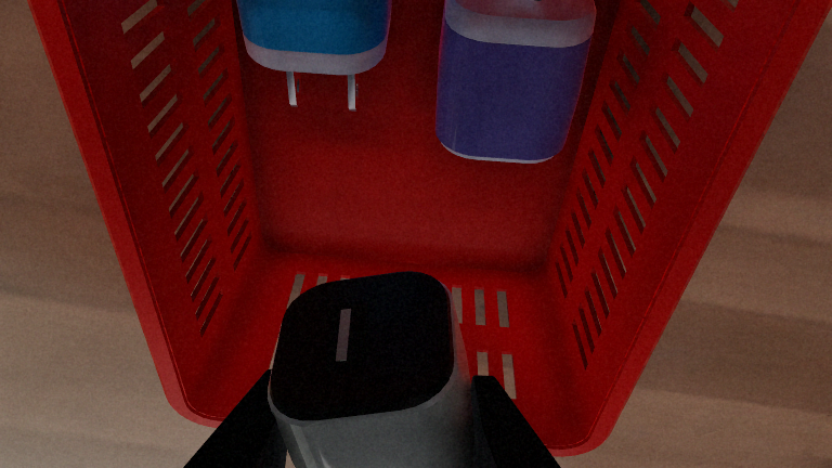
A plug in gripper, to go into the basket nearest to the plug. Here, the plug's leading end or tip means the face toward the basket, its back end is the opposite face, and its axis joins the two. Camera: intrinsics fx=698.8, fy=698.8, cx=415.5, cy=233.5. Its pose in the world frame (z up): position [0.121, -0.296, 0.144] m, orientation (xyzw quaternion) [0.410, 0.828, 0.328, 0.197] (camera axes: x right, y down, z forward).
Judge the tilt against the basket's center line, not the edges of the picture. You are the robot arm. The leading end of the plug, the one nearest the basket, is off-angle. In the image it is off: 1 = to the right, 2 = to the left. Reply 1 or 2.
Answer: 2

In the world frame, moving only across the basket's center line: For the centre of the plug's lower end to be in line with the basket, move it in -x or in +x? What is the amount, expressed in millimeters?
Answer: -x, 9 mm

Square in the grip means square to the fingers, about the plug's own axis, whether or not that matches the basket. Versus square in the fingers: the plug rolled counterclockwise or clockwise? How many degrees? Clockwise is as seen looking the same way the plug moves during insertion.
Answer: Counterclockwise, 13°

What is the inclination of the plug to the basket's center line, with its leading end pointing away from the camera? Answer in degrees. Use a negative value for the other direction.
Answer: 8

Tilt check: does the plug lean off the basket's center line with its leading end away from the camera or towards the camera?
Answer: Away

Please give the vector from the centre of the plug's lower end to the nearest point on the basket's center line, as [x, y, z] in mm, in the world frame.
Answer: [-8.6, -3.9, 0.0]

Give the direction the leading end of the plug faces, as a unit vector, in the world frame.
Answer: [0.15, 0.03, -0.99]

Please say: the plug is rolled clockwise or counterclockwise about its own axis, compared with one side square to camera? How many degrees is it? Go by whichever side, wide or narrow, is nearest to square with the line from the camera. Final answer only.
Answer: Counterclockwise, 13°

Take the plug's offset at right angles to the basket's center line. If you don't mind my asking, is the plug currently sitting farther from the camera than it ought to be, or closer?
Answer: farther

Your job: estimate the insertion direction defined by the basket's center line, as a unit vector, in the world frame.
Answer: [0.00, 0.00, -1.00]

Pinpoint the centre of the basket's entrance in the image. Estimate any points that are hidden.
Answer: x=399, y=254

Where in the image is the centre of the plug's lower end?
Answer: x=385, y=336

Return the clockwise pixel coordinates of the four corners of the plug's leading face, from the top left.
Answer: x=303, y=280, x=429, y=261, x=456, y=385, x=347, y=399

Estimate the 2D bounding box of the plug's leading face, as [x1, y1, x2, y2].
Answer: [303, 261, 456, 399]

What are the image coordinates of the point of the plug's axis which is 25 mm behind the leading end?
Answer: x=380, y=452

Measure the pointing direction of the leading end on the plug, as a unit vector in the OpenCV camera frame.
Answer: [-0.01, -0.60, 0.80]

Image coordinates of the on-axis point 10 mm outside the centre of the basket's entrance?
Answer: x=395, y=295

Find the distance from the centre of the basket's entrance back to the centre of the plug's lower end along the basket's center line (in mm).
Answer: 12 mm

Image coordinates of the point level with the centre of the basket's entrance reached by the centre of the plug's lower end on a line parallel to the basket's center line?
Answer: x=390, y=286

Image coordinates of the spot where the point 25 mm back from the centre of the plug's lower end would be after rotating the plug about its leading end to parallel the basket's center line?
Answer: x=371, y=463
